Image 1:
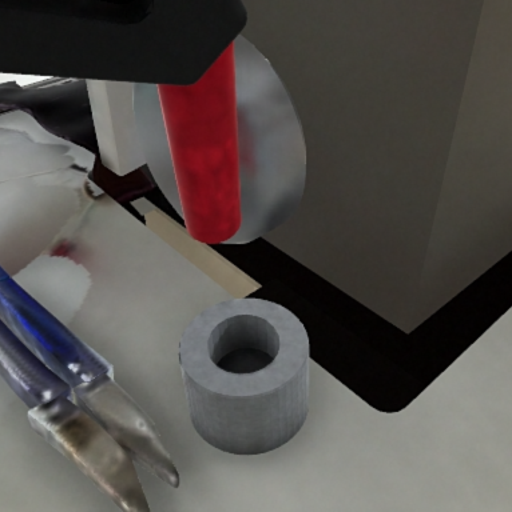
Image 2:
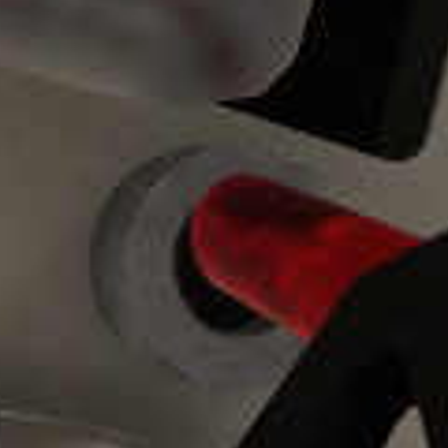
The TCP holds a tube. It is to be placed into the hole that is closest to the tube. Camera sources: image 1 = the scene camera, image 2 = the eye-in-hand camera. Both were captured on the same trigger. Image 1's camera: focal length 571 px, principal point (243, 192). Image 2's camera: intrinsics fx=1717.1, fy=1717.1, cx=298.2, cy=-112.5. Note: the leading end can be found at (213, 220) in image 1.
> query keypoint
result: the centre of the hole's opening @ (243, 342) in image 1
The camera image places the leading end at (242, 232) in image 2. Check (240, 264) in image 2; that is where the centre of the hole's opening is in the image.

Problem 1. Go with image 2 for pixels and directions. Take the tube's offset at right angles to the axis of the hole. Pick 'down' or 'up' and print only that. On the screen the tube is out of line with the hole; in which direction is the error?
up
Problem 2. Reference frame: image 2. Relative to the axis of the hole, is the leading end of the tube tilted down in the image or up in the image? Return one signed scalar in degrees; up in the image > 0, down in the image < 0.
+9
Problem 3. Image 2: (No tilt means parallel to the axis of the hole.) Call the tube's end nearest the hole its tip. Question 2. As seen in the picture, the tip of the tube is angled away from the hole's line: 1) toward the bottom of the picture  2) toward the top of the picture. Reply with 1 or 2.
2
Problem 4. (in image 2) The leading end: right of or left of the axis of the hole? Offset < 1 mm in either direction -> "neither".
left
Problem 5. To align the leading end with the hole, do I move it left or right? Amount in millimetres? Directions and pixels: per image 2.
8 mm right
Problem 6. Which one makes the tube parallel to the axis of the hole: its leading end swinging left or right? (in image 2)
right
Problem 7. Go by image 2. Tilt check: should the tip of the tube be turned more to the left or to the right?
right
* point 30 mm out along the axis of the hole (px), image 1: (234, 241)
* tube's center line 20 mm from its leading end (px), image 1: (204, 150)
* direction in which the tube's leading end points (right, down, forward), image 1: [0.05, 0.72, 0.69]
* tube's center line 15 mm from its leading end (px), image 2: (298, 257)
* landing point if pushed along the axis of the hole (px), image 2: (177, 230)
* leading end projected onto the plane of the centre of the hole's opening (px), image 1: (224, 318)
